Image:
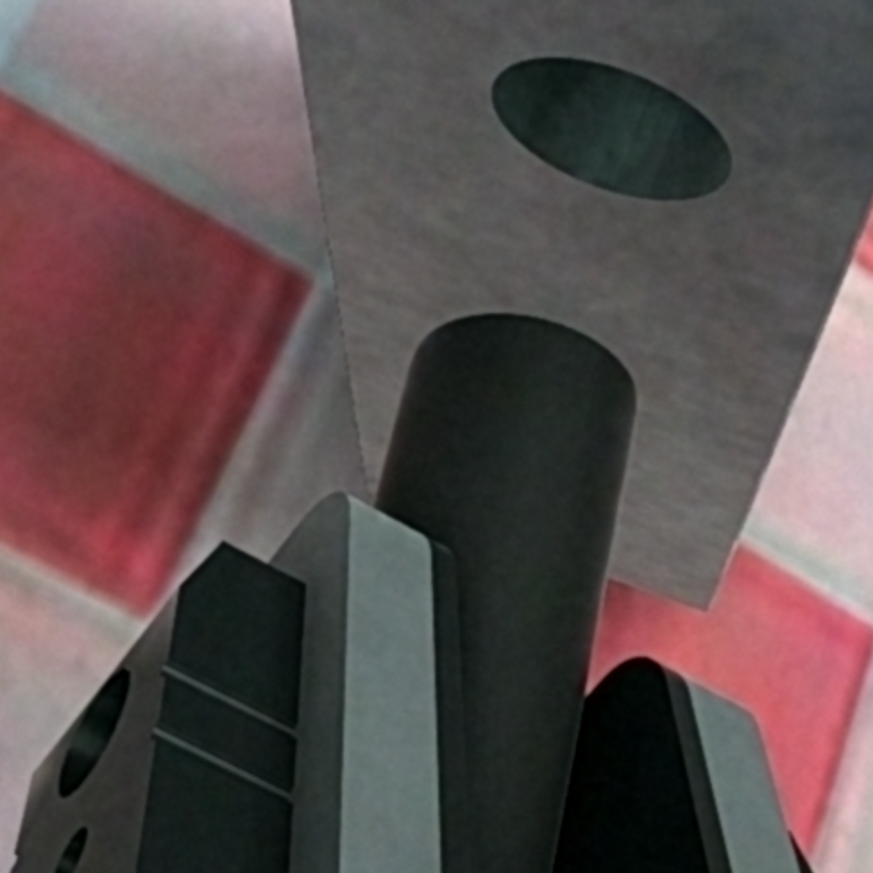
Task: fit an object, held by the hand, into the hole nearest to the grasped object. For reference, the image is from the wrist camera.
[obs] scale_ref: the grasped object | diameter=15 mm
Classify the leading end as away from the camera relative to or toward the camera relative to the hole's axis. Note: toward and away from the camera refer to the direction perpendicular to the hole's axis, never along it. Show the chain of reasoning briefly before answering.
Leading end at (523, 387), hole at (610, 131)
Gap along the axis ≈ 14.1 mm
Pushed straight in, it lands at (593, 202)
Its miss has a component of 71.6 px away from the camera
Scale that way ≈ 6.96 px/mm
Offset = 71.6 / 6.96 = 10.3 mm
Answer: away

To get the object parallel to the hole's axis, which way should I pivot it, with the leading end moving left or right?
right

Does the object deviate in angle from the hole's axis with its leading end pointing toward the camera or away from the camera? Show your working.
If it were straight, the object would be seen about 70° from end-on
It's seen about 54° from end-on
Its rear end leans 70 - 54 = 16° toward the camera, so its leading end points away from the camera
Answer: away

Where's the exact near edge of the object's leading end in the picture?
(545, 318)

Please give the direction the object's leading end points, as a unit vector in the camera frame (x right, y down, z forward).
[0.18, -0.72, 0.67]
